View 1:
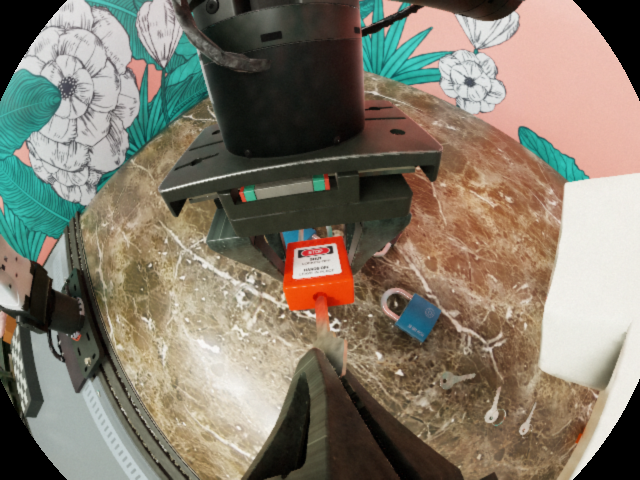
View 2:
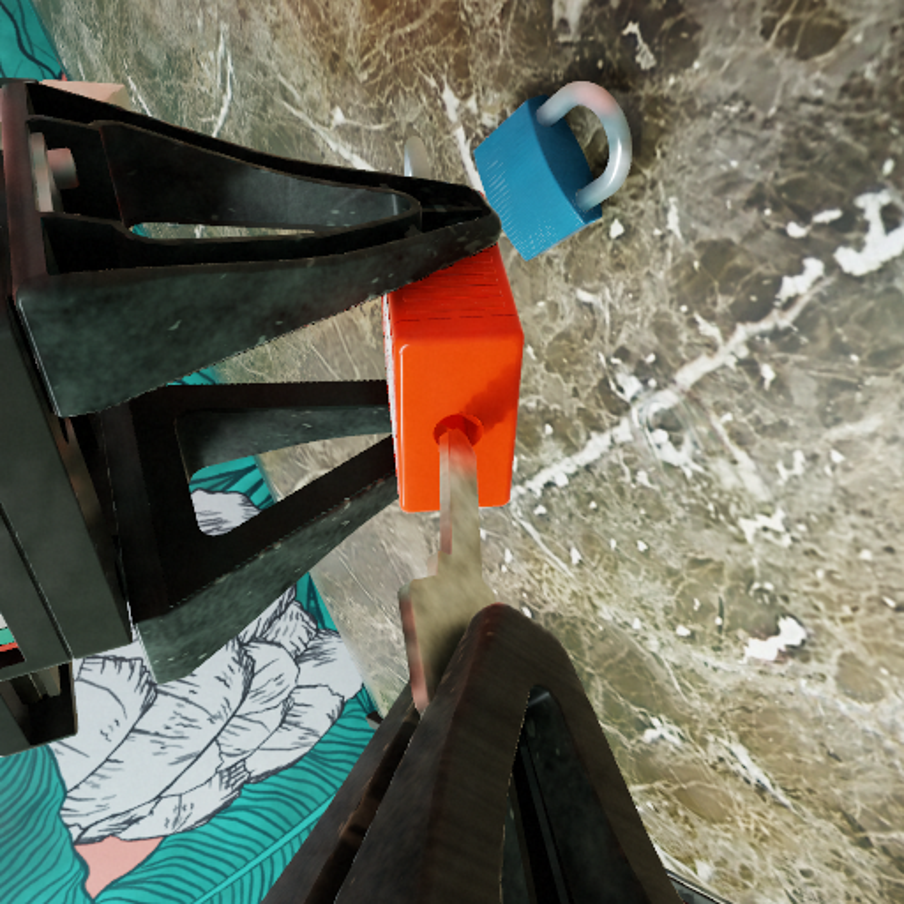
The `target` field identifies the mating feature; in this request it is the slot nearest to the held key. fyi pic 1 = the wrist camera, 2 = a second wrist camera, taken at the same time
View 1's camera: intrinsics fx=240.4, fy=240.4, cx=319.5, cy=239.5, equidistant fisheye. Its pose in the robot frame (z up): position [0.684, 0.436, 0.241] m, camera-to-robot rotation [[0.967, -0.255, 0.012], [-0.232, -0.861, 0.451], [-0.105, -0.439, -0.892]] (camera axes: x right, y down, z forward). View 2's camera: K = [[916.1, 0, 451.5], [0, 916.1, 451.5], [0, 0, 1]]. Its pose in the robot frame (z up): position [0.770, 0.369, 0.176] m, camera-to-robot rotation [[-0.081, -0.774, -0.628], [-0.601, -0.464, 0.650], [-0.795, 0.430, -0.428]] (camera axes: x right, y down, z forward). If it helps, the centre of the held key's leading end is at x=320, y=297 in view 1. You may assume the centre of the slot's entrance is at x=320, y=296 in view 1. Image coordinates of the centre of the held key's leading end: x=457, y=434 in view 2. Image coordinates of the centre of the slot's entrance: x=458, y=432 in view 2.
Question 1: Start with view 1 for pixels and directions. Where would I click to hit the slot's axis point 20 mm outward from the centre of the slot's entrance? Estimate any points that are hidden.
x=322, y=324
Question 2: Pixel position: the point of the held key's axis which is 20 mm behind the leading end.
x=322, y=323
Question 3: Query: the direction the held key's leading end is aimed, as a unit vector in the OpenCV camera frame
[-0.06, -0.45, 0.89]
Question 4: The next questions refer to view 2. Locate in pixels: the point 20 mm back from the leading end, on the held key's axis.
x=460, y=524
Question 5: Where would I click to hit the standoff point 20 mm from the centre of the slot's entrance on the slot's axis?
x=474, y=522
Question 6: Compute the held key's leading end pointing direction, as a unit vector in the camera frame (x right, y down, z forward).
[-0.01, -0.68, 0.73]
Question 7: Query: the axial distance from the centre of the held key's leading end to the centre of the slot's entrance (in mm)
0.7
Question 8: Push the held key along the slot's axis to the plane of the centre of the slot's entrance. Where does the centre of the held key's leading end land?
x=457, y=432
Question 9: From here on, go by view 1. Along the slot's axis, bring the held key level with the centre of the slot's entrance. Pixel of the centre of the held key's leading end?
x=320, y=296
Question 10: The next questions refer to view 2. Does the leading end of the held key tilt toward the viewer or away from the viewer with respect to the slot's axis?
away
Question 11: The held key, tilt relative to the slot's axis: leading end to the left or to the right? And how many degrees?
6° right
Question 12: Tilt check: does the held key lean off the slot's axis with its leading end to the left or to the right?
right
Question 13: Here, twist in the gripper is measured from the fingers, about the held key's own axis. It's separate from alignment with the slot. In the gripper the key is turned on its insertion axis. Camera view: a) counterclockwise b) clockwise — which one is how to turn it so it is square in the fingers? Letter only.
a
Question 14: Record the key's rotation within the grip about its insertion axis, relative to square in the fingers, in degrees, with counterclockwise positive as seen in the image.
-8°
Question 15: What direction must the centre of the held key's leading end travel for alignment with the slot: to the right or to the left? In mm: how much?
0.2 mm right
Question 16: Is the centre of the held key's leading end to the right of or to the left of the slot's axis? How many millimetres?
0.2 mm left
